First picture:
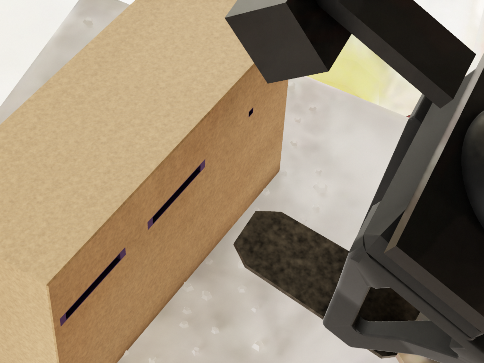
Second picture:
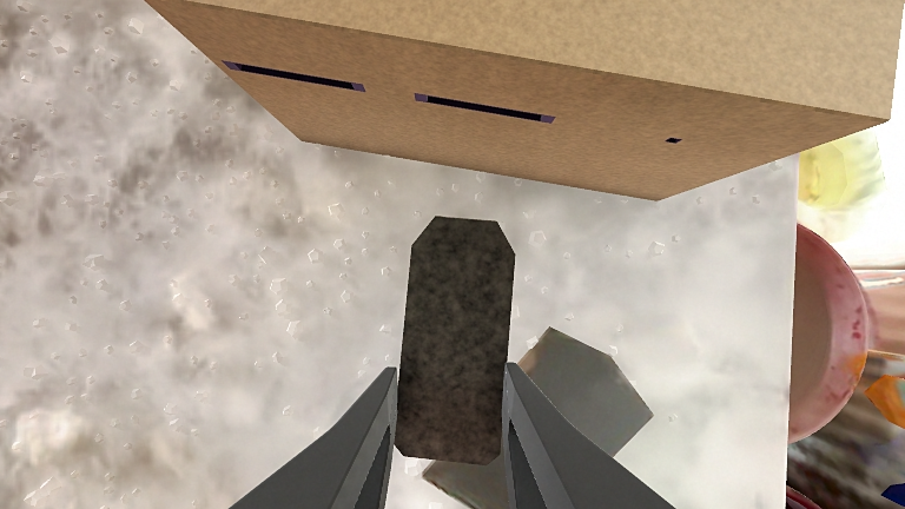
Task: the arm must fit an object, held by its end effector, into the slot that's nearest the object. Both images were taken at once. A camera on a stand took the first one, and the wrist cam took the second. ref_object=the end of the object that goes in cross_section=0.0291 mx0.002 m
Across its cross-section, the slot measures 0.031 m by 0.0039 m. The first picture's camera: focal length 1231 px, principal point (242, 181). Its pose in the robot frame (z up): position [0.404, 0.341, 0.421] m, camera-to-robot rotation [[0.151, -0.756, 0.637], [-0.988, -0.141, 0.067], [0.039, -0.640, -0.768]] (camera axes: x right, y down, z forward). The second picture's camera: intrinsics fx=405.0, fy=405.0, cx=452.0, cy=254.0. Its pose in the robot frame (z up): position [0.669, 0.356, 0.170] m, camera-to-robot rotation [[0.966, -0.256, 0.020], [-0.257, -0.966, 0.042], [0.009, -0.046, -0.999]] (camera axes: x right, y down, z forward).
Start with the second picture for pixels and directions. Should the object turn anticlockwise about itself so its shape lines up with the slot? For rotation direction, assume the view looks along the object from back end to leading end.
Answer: no
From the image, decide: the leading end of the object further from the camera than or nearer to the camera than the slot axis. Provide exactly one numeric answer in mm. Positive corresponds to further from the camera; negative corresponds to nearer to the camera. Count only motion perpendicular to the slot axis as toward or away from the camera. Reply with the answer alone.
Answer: -1.6
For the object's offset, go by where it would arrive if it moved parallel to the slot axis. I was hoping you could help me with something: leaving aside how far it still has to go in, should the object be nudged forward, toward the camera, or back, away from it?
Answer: back
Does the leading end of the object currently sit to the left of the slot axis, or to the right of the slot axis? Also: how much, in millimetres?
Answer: right, 0.1 mm
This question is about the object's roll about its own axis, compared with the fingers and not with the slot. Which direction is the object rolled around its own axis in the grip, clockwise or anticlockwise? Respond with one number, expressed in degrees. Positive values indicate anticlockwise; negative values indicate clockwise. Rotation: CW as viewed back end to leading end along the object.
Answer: 3
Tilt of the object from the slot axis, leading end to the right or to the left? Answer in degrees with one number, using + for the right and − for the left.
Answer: -5
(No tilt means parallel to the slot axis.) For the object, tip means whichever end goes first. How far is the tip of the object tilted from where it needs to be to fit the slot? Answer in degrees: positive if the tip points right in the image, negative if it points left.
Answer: -5°
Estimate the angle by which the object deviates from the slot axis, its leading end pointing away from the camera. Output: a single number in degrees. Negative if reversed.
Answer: -14
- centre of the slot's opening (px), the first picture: (177, 193)
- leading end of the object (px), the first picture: (244, 227)
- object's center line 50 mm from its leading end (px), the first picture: (362, 300)
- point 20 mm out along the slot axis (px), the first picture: (221, 217)
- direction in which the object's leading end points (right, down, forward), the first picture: [-0.85, -0.53, 0.09]
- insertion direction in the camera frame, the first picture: [-0.84, -0.44, 0.32]
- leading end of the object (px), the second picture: (466, 218)
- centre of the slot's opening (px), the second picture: (484, 108)
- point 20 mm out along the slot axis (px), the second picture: (471, 182)
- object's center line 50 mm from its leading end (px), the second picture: (450, 395)
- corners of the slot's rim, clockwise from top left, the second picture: (426, 95), (543, 115), (540, 121), (426, 101)
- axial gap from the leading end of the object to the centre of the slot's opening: 29.9 mm
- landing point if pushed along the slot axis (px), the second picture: (484, 106)
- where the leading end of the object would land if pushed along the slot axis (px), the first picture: (177, 191)
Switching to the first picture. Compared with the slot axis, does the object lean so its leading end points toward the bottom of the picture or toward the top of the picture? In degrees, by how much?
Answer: up, 4°
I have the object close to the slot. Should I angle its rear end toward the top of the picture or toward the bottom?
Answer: Top
